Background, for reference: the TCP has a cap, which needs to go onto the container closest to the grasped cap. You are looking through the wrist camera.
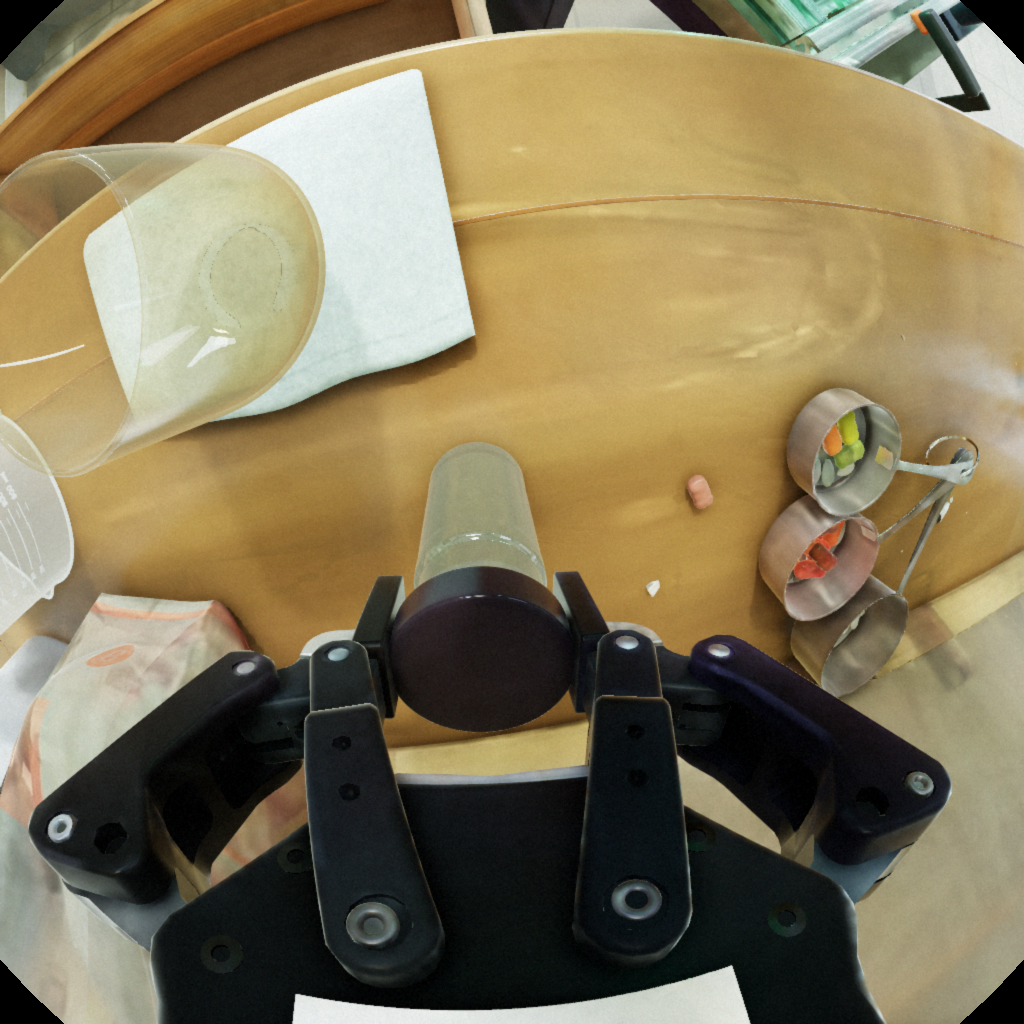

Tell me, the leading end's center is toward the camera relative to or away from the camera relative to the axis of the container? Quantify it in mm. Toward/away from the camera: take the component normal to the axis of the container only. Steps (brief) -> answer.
Leading end at (481, 641), container at (481, 613)
Gap along the axis ≈ 19.2 mm
Pushed straight on, it lands at (479, 592)
Its miss has a component of 21.2 px toward the camera
Scale that way ≈ 2.65 px/mm
Offset = 21.2 / 2.65 = 8.0 mm
Answer: toward, 8.0 mm

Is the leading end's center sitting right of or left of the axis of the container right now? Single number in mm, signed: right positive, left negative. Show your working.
Leading end at (481, 641), container at (481, 613)
Gap along the axis ≈ 19.2 mm
Pushed straight on, it lands at (479, 592)
Its miss has a component of 1.5 px left
Scale that way ≈ 3.49 px/mm
Offset = 1.5 / 3.49 = 0.4 mm
Answer: -0.4

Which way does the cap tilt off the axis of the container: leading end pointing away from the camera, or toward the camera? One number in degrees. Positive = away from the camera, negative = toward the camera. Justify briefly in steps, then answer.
If it were straight, the cap would be seen about 45° from end-on
It's seen about 40° from end-on
Its rear end leans 45 - 40 = 5° toward the camera, so its leading end points away from the camera
Answer: 5

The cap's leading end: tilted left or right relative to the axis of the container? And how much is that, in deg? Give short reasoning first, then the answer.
Leading end at (481, 641)
10 mm back along its center line: (482, 668)
If it were straight, that would be at (482, 670)
The difference has a component of 0.0 px left
At about 4.3 px/mm, that's 0.0 / 4.3 = 0.0 mm
Its rear end leans asin(0.0 / 10) = 0° that way
Answer: 0°

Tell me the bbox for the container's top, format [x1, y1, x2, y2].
[416, 560, 547, 657]

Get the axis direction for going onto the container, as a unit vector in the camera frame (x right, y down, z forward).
[-0.08, -0.49, 0.87]

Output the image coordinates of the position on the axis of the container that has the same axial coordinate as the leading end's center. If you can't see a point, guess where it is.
(483, 662)

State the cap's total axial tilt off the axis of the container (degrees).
5°
